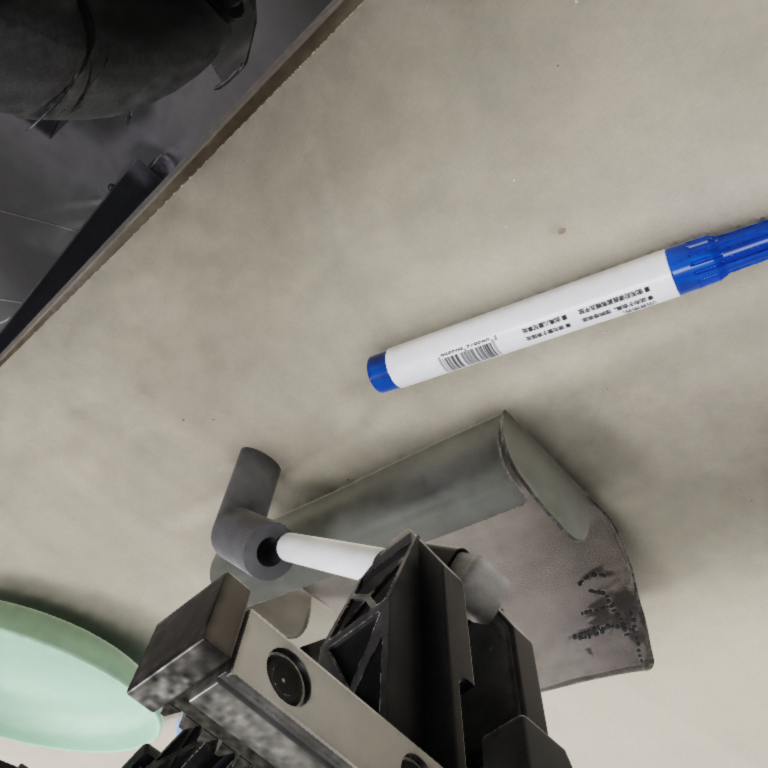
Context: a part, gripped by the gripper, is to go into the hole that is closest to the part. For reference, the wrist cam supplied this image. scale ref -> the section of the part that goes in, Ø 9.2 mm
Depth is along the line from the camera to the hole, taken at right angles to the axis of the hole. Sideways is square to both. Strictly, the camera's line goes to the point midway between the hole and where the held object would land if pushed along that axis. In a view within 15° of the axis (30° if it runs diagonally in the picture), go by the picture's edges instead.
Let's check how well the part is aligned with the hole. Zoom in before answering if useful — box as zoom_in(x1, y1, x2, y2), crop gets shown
zoom_in(220, 480, 320, 580)
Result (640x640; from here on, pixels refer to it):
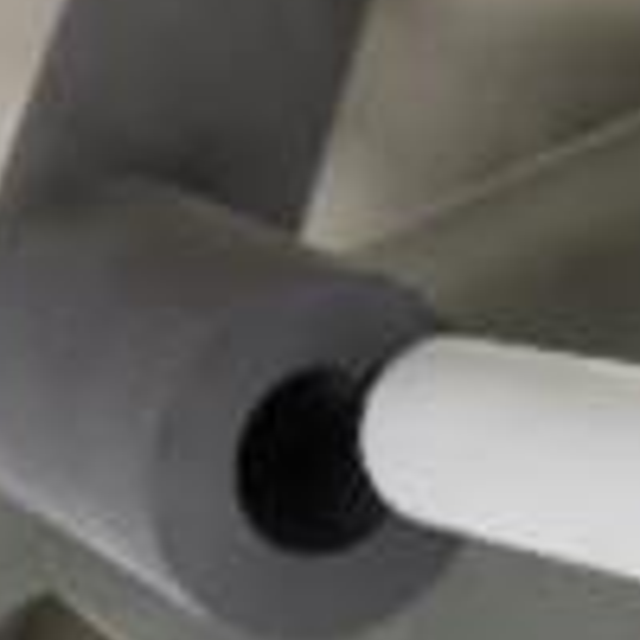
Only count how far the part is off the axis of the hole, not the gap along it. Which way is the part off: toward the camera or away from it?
Away from the camera, 1.9 mm.
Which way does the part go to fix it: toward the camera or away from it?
Toward the camera, 1.9 mm.
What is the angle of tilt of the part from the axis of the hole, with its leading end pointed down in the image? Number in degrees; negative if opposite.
5
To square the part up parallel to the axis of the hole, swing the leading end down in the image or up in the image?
Up
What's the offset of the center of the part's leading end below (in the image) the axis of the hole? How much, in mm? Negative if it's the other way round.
-3.6
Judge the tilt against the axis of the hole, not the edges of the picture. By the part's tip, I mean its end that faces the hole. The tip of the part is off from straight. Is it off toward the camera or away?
away
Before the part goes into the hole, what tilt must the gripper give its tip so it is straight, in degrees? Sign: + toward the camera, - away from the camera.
+6°
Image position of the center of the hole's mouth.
(324, 460)
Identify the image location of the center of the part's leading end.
(408, 421)
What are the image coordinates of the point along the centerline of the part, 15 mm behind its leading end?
(519, 445)
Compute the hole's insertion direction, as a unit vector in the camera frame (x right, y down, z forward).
[-0.52, -0.01, 0.85]
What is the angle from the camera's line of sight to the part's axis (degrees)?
21
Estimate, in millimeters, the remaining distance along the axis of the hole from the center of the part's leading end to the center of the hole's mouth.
2.7 mm
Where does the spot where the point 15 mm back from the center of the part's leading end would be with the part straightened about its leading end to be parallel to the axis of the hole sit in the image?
(533, 482)
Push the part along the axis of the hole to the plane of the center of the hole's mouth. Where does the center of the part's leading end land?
(387, 411)
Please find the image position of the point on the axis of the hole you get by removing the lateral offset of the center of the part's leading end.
(345, 470)
